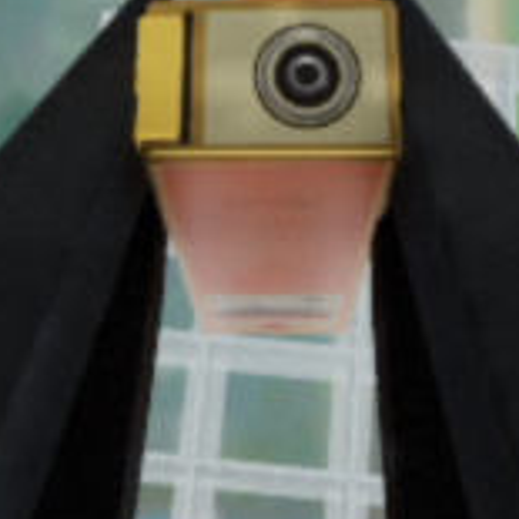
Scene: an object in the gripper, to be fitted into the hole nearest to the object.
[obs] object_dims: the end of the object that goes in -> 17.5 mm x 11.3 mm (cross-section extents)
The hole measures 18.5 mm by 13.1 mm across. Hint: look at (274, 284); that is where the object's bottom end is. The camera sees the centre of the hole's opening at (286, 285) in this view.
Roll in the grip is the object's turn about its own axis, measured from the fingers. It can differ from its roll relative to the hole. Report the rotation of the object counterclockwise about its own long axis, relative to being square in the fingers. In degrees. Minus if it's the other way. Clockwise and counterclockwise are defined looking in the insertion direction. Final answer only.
2
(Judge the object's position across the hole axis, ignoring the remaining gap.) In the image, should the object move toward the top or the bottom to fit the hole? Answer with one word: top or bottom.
top
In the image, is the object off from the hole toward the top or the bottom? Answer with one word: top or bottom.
bottom
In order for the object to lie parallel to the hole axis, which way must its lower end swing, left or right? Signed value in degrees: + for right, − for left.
0
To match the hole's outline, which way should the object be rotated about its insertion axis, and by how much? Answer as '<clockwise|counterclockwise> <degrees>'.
clockwise 6
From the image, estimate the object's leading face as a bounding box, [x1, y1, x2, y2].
[200, 235, 349, 336]
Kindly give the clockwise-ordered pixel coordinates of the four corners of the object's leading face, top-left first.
(202, 236), (345, 235), (349, 335), (200, 336)
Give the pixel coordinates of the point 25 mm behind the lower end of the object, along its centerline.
(273, 242)
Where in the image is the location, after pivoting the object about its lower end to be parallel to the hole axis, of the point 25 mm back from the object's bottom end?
(275, 229)
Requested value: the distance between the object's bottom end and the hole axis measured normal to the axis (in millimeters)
3.0
